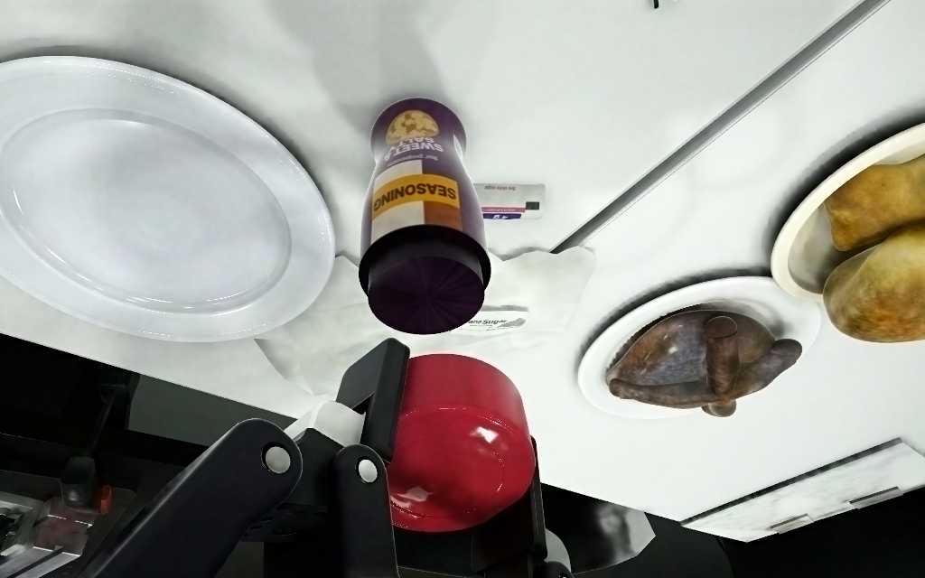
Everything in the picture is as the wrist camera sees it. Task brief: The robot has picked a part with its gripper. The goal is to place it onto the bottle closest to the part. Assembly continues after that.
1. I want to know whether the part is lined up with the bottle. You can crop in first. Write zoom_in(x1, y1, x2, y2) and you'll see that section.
zoom_in(280, 160, 630, 510)
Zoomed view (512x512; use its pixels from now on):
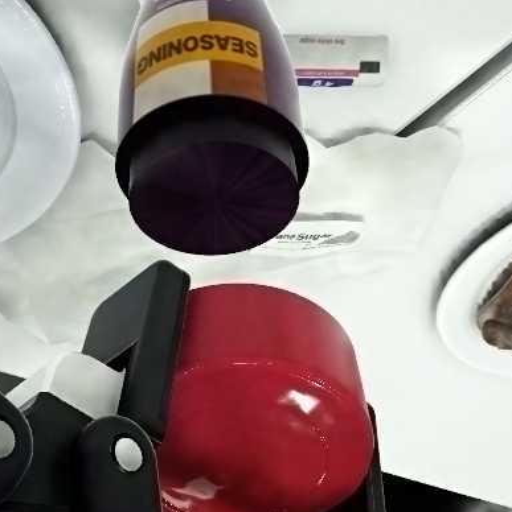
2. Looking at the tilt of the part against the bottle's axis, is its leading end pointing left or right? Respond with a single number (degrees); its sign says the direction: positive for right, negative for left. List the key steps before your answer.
Leading end at [233, 379]
20 mm back along its center line: [237, 462]
If it were straight, that would be at [239, 478]
The difference has a component of 1.8 px left
At about 5.59 px/mm, that's 1.8 / 5.59 = 0.3 mm
Its back end leans asin(0.3 / 20) = 1° that way, so its leading end points right
Answer: 1
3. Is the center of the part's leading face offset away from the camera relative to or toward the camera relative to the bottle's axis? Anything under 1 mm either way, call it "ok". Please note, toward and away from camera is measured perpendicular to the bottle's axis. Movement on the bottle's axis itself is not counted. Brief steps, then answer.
Leading end at [233, 379], bottle at [215, 202]
Gap along the axis ≈ 49.8 mm
Pushed straight on, it lands at [222, 195]
Its miss has a component of 6.6 px toward the camera
Scale that way ≈ 2.73 px/mm
Offset = 6.6 / 2.73 = 2.4 mm
Answer: Toward
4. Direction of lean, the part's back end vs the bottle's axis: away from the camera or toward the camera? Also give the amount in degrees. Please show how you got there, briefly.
If it were straight, the part would be seen about 61° from end-on
It's seen about 46° from end-on
Its back end leans 61 - 46 = 15° toward the camera, so its leading end points away from the camera
Answer: Toward, 15°
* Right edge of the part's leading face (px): [356, 371]
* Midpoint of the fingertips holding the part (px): [242, 349]
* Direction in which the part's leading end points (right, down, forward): [-0.07, -0.52, 0.85]
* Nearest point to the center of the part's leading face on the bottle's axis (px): [224, 385]
